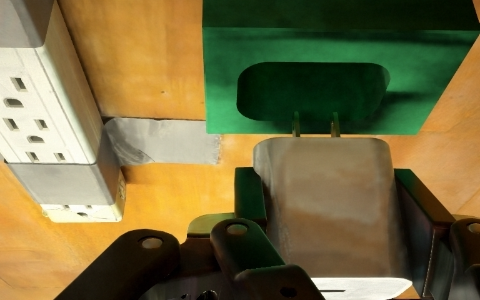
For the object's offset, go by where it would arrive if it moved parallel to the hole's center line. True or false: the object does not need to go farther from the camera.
True

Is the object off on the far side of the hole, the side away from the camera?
Yes
